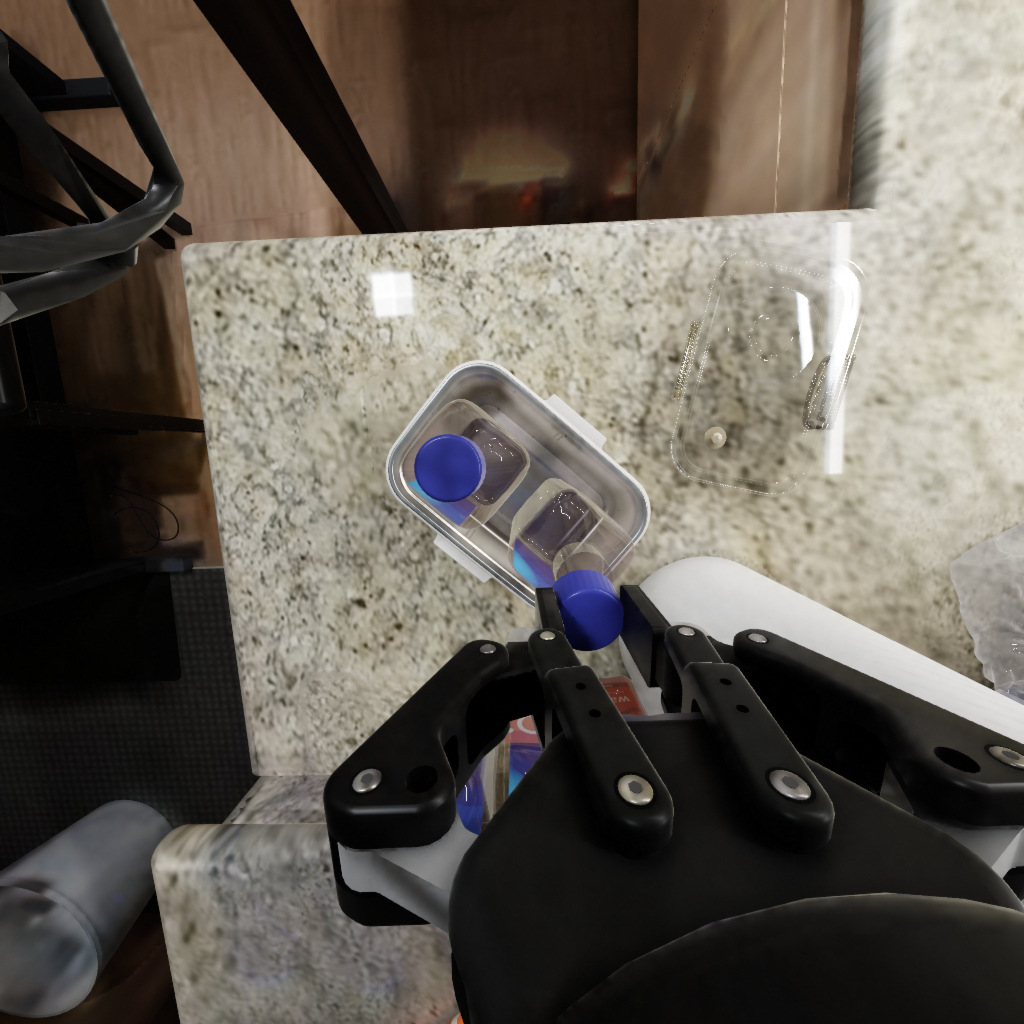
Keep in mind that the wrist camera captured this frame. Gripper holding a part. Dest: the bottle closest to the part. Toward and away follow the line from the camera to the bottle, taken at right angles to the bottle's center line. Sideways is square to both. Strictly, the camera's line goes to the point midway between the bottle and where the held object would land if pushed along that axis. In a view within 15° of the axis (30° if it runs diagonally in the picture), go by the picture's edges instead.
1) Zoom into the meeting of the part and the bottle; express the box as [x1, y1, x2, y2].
[490, 520, 630, 660]
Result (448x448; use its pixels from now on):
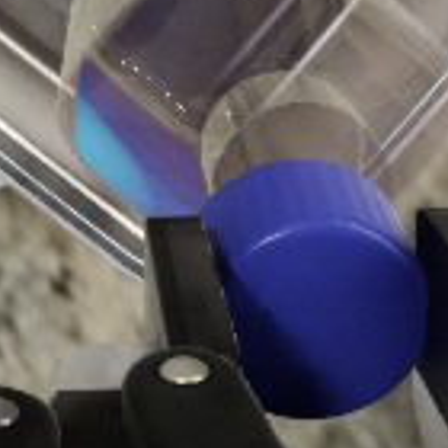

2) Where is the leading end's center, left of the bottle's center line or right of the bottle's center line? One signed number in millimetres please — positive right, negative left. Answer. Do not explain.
-4.9

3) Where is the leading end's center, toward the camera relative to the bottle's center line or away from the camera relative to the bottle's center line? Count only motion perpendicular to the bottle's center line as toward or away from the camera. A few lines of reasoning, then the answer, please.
Leading end at [294, 258], bottle at [301, 190]
Gap along the axis ≈ 4.6 mm
Pushed straight on, it lands at [289, 246]
Its miss has a component of 47.1 px away from the camera
Scale that way ≈ 6.75 px/mm
Offset = 47.1 / 6.75 = 7.0 mm
Answer: away

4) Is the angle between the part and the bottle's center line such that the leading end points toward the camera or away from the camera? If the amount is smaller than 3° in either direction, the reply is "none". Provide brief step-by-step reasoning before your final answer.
If it were straight, the part would be seen about 22° from end-on
It's seen about 32° from end-on
Its tail end leans 32 - 22 = 10° away from the camera, so its leading end points toward the camera
Answer: toward
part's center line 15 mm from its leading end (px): [315, 319]
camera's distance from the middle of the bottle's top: 18.7 cm
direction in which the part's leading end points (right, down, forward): [-0.02, -0.31, 0.95]
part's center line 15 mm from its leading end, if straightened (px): [311, 300]
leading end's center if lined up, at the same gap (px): [307, 200]
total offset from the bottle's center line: 8.5 mm
